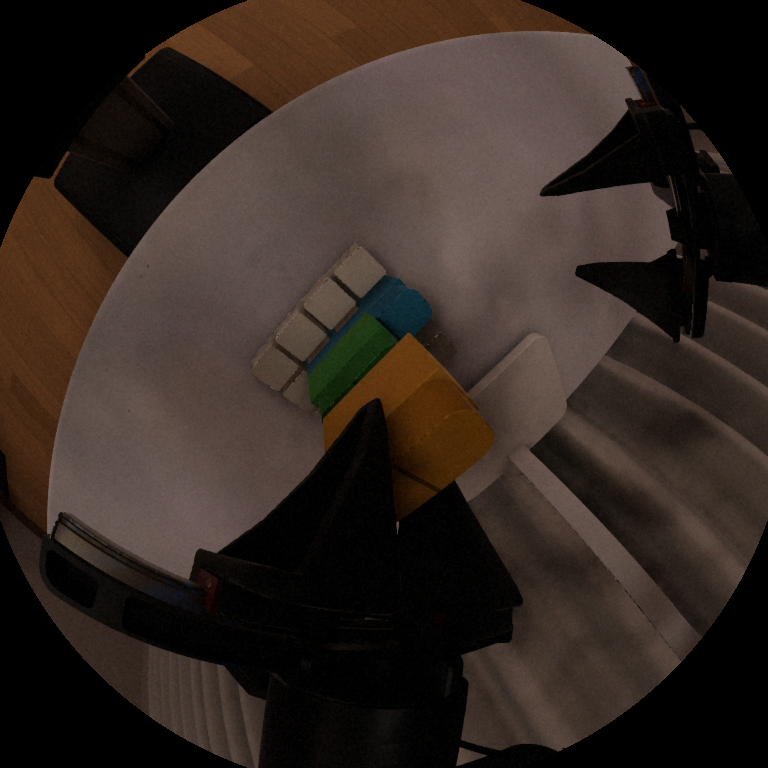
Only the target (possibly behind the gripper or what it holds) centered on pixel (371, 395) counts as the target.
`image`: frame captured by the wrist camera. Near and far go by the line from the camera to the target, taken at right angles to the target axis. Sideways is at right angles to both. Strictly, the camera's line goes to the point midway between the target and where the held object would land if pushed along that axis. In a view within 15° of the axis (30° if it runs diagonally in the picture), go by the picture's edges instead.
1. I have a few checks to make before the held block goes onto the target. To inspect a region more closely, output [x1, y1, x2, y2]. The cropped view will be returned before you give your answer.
[260, 270, 520, 530]
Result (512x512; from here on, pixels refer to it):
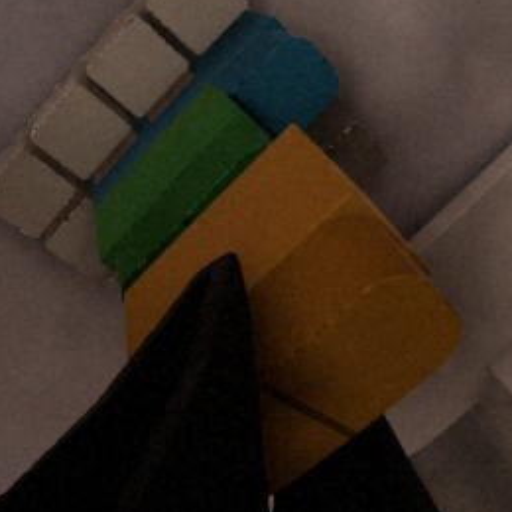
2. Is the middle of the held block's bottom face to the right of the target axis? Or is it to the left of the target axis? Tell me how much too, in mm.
5.8 mm right
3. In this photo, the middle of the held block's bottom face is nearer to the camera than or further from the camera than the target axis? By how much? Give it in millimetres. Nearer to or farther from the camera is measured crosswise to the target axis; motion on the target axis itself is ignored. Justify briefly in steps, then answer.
Leading end at [243, 244], target at [219, 247]
Gap along the axis ≈ 6.8 mm
Pushed straight on, it lands at [236, 232]
Its miss has a component of 4.3 px nearer to the camera
Scale that way ≈ 3.2 px/mm
Offset = 4.3 / 3.2 = 1.3 mm
Final answer: 1.3 mm nearer
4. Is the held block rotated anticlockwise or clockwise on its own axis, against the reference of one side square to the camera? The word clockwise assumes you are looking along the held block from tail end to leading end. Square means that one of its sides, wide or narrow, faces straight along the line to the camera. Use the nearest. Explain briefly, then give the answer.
Across its leading end, its midline runs from [164, 321] to [331, 159]
Square to the camera, that would run from [133, 288] to [354, 200]
So it's rolled about 26° anticlockwise
Final answer: anticlockwise
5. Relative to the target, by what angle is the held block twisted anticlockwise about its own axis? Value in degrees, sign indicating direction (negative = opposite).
1
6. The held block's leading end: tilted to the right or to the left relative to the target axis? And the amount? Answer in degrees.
6 deg right
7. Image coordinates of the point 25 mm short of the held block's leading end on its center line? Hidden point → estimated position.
[267, 303]
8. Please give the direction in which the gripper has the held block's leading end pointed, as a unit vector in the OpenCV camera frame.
[-0.20, -0.48, 0.85]
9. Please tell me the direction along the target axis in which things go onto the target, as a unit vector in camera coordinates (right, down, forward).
[-0.29, -0.43, 0.85]
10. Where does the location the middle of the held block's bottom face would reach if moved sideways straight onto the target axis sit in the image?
[226, 260]
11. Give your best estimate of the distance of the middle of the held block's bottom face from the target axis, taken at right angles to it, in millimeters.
6.0
